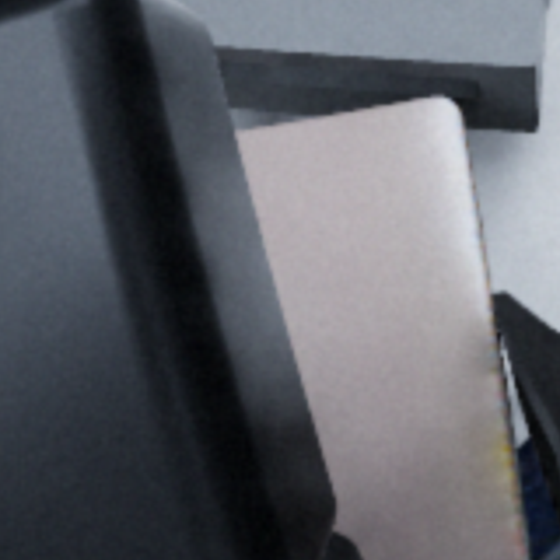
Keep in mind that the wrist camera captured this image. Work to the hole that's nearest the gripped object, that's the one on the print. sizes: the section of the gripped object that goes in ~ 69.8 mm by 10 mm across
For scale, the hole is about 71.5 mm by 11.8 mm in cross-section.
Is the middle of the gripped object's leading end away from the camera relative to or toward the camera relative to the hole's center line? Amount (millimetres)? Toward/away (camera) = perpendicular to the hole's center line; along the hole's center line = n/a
Hard to tell from this view: somewhere between 3 mm toward and 7 mm away. A closer look or another angle would help.
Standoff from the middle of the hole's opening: 12 mm
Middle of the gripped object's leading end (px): (309, 124)
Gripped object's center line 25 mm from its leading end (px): (319, 229)
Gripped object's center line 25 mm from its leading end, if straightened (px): (288, 230)

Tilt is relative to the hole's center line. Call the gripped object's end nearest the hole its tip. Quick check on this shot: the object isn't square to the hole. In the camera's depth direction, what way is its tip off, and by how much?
Away from the camera, 6°

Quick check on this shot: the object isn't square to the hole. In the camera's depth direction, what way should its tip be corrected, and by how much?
Toward the camera, 6°
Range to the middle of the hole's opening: 21.3 cm
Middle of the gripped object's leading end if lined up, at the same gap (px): (319, 128)

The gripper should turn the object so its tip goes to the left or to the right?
So the tip goes to the right.

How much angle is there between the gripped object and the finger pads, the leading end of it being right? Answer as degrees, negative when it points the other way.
6
